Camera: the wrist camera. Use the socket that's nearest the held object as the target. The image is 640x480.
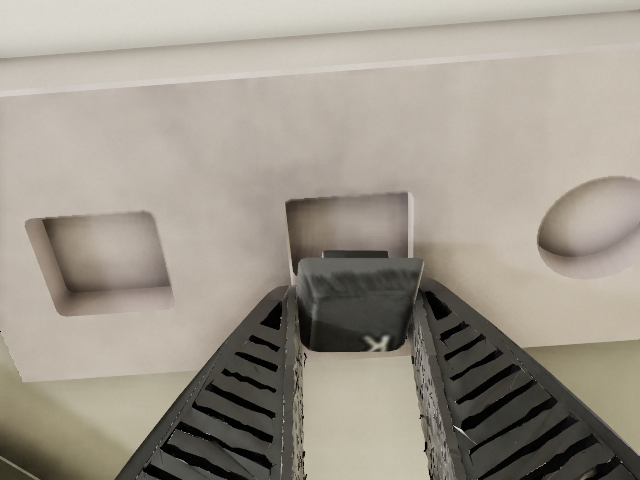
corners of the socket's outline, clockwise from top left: (281, 200), (413, 190), (412, 292), (293, 300)
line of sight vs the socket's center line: 37 degrees
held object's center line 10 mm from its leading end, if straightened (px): (357, 316)
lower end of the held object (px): (352, 273)
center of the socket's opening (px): (350, 248)
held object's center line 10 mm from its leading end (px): (359, 323)
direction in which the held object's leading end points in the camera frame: [-0.07, -0.70, 0.71]

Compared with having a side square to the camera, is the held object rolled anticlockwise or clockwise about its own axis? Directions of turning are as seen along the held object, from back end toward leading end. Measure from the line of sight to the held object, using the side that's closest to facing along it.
clockwise

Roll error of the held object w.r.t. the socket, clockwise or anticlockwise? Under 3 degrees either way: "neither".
clockwise

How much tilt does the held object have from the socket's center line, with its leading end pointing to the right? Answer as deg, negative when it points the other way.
-1
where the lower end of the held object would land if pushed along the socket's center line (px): (350, 258)

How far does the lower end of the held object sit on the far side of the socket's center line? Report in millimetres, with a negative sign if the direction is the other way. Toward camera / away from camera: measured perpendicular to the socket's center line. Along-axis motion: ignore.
2.0

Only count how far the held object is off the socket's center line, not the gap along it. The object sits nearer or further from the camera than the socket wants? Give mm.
Further, 2.0 mm.

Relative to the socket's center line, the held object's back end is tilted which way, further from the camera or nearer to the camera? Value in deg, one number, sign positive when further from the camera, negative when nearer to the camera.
9

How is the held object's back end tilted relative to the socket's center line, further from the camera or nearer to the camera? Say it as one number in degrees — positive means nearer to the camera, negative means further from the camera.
-9

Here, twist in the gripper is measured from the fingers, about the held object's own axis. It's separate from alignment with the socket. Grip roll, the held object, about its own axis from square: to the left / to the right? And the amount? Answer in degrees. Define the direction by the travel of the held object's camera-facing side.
right, 8 degrees
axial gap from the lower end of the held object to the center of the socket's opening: 3.7 mm
